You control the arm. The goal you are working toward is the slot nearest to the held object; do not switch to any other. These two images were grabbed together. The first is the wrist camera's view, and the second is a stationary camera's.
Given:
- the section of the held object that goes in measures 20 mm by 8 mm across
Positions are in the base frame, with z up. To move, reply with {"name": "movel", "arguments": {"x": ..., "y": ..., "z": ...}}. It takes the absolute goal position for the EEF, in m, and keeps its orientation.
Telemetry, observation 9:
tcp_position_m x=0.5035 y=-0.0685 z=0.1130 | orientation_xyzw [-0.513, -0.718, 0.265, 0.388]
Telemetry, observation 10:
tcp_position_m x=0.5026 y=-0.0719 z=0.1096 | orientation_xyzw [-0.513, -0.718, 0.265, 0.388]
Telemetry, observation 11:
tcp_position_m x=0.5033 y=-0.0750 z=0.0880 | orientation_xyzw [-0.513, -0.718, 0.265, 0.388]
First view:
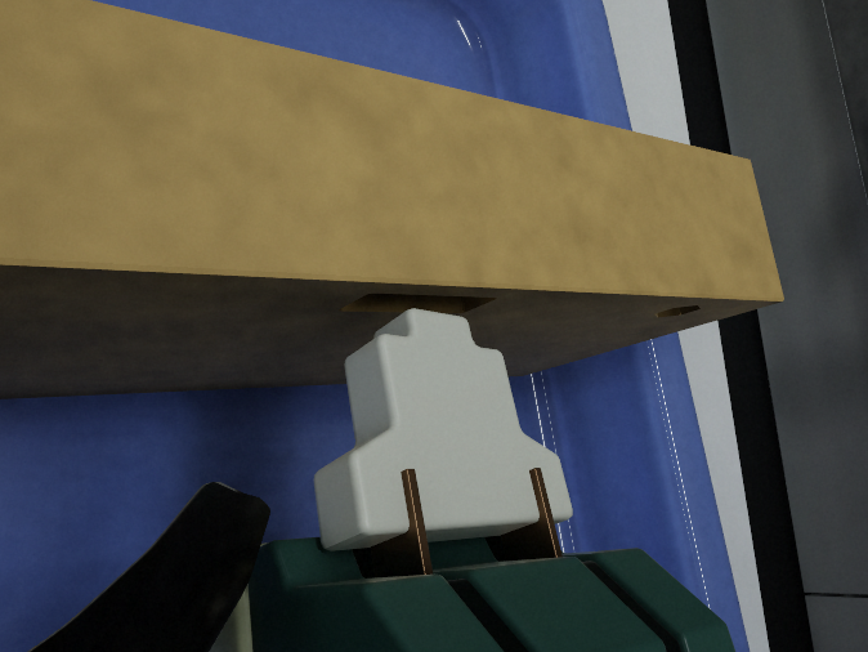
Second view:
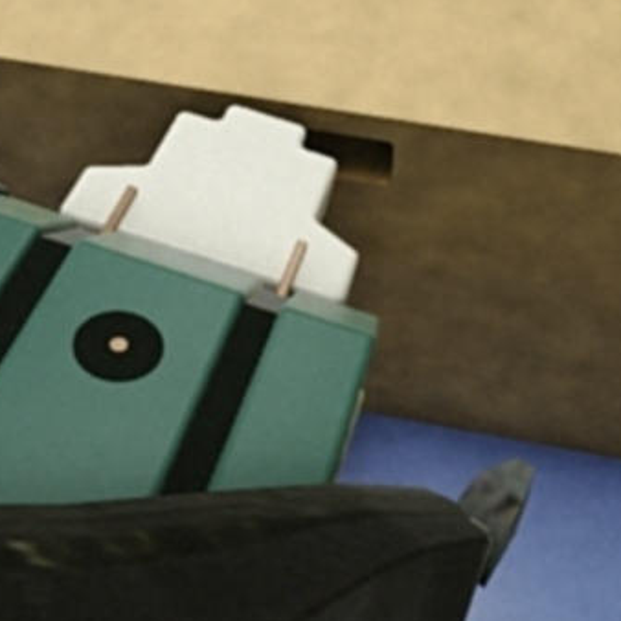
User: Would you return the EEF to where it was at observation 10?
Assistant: {"name": "movel", "arguments": {"x": 0.5026, "y": -0.0719, "z": 0.1096}}

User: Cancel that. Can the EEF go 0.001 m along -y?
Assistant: {"name": "movel", "arguments": {"x": 0.5033, "y": -0.0760, "z": 0.0880}}
